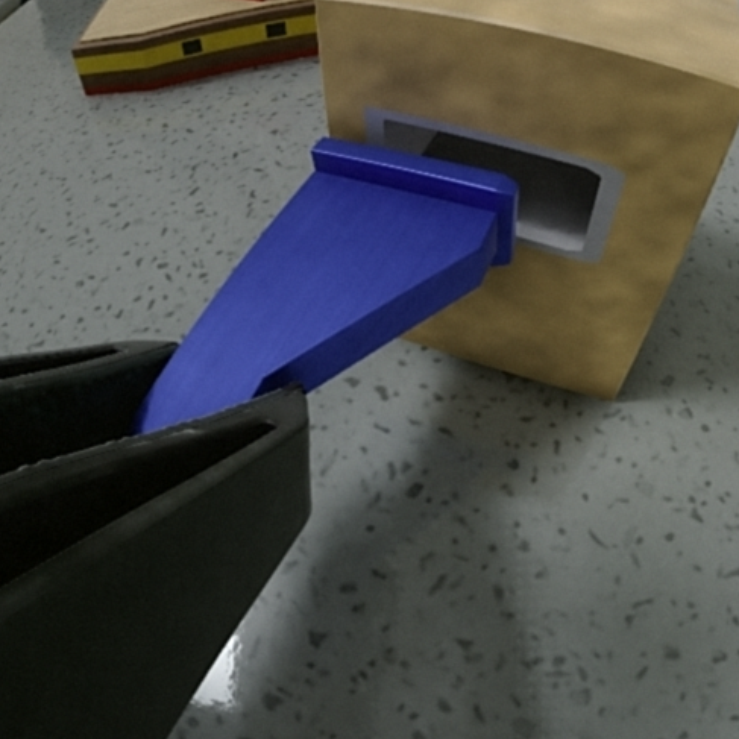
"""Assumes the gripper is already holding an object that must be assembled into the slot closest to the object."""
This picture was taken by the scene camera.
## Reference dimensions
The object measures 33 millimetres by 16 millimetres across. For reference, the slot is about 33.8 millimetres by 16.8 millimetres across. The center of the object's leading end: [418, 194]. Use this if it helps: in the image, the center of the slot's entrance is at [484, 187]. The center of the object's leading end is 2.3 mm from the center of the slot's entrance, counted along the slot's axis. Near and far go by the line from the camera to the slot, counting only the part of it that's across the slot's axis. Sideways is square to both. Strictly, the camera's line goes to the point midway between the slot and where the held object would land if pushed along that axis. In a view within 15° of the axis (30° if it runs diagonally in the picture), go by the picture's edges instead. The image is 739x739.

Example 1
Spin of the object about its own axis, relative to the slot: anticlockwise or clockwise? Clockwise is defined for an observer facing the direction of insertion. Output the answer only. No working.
Anticlockwise
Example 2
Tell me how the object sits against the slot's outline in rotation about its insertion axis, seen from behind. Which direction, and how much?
Counterclockwise, 3 degrees
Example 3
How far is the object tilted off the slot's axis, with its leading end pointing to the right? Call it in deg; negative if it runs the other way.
0
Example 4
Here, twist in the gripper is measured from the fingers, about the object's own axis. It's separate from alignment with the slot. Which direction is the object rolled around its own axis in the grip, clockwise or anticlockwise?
Clockwise
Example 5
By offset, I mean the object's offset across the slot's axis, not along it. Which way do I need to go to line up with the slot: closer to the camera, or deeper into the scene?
Closer to the camera.
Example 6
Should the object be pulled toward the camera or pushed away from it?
pulled
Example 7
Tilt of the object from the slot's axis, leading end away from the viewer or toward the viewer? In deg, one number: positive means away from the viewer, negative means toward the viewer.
-1
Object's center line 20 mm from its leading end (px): [359, 286]
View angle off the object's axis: 48°
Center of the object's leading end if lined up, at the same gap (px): [479, 196]
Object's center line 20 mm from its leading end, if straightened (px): [360, 284]
